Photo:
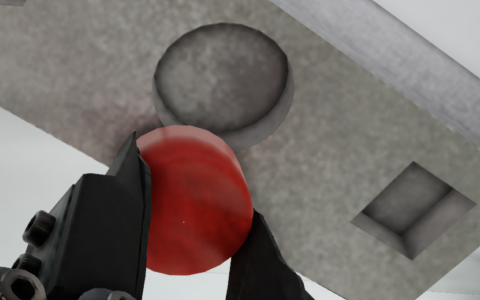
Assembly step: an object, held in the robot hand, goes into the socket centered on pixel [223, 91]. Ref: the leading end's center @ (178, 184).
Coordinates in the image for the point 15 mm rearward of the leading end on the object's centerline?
(182, 216)

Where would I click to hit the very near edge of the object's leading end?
(175, 124)

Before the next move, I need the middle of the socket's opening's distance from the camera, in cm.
13.8 cm

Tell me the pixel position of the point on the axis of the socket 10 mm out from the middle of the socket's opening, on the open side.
(225, 111)

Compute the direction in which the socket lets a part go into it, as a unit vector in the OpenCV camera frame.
[0.00, -0.51, 0.86]

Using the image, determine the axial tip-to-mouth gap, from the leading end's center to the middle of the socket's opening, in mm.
6 mm

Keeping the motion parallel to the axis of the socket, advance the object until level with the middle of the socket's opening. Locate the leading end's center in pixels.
(178, 170)

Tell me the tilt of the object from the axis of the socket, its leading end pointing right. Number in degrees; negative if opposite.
-5

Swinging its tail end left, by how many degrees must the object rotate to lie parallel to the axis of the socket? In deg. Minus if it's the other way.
5

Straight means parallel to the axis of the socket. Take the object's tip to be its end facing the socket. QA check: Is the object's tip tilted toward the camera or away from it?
The tip is tilted 6° away from the camera.

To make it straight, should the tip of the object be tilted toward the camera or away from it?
The tip should be tilted 6° toward the camera.

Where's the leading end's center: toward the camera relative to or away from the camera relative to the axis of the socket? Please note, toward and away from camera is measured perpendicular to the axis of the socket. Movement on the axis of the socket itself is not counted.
Away
